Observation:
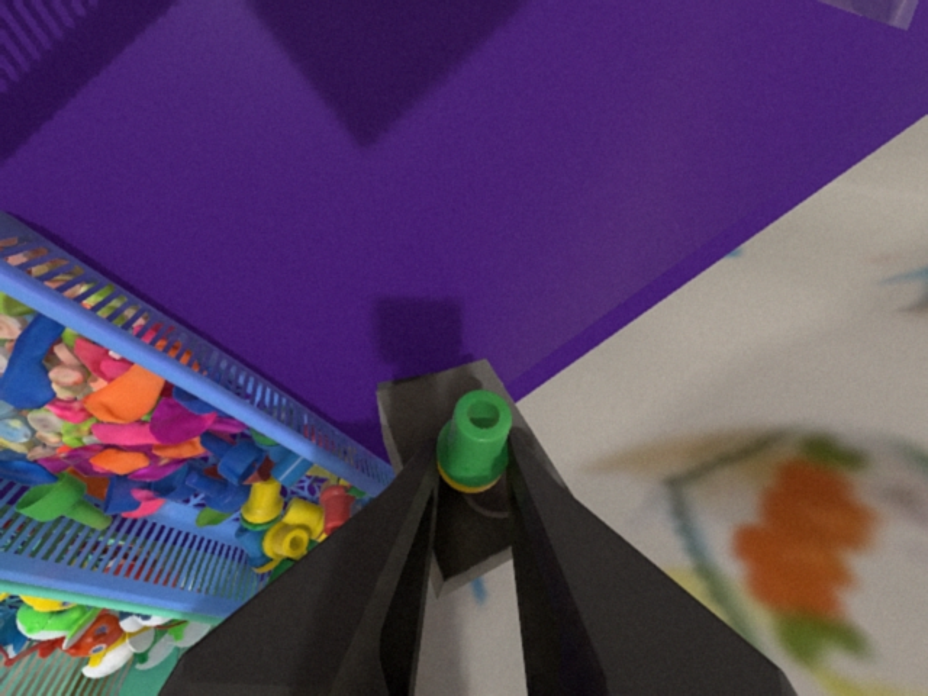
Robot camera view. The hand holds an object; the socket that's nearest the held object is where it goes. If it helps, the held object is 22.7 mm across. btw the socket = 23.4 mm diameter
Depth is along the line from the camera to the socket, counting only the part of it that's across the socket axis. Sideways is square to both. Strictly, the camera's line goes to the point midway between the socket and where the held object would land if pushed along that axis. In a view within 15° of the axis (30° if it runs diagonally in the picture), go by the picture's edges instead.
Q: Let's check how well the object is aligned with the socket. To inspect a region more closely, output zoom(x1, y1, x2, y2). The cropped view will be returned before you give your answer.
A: zoom(370, 340, 580, 550)
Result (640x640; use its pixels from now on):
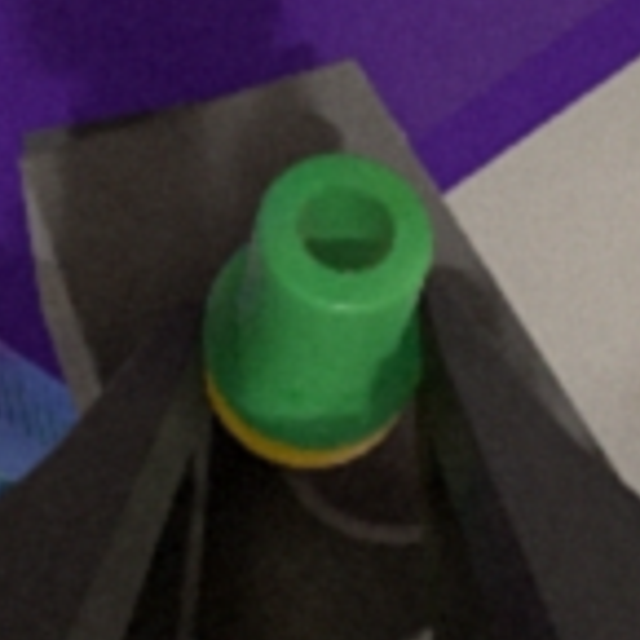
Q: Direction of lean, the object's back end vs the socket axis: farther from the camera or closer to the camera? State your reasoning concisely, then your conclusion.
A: Leading end at [306, 360]
30 mm back along its center line: [343, 234]
If it were straight, that would be at [347, 214]
The difference has a component of 19.2 px closer to the camera
At about 9.86 px/mm, that's 19.2 / 9.86 = 1.9 mm
Its back end leans asin(1.9 / 30) = 4° that way, so its leading end points farther from the camera
Answer: closer
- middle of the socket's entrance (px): [384, 416]
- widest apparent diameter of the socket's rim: 218 px
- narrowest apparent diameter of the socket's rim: 196 px
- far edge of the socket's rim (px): [413, 326]
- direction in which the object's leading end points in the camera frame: [-0.09, 0.61, 0.78]
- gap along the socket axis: 6.7 mm
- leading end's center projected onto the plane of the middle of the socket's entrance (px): [299, 385]
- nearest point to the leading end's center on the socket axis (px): [394, 391]
